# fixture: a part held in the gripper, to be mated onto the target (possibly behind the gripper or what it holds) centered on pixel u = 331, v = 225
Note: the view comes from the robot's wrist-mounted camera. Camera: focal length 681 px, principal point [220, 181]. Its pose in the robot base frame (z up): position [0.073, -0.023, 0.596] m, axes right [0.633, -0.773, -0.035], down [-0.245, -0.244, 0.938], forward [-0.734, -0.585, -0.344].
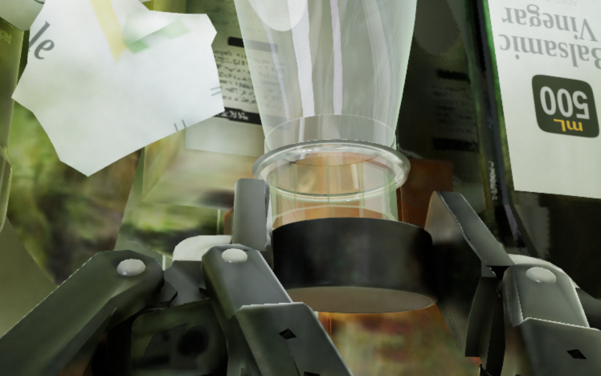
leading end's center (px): [348, 237]
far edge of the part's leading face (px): [347, 255]
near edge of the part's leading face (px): [348, 215]
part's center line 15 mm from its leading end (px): [349, 300]
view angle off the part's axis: 76 deg
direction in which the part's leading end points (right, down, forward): [0.04, -0.95, 0.31]
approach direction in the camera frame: [0.04, -0.94, 0.34]
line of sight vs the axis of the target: 73 deg
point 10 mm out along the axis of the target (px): [331, 263]
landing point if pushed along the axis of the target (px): [347, 212]
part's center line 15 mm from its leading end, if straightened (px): [349, 300]
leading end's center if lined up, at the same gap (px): [331, 249]
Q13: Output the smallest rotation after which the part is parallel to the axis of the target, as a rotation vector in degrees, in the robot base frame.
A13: [-1, 2, 0]
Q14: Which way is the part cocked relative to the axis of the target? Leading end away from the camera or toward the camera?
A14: toward
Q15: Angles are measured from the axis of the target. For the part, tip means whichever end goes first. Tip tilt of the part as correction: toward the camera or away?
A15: As correction, the tip should be tilted 2° away from the camera.
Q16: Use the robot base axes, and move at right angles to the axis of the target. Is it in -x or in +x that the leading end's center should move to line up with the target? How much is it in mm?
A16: -x, 10.1 mm
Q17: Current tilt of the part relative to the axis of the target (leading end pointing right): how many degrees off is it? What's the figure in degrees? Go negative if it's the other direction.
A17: 1
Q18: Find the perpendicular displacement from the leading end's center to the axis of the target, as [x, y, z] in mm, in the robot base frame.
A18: [-10.1, -5.4, 0.0]
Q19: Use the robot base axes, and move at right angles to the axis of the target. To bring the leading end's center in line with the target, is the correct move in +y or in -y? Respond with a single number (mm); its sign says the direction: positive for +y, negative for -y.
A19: -5.4
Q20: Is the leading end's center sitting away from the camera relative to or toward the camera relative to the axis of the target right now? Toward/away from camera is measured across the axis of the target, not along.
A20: toward
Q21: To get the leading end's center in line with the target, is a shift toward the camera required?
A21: no
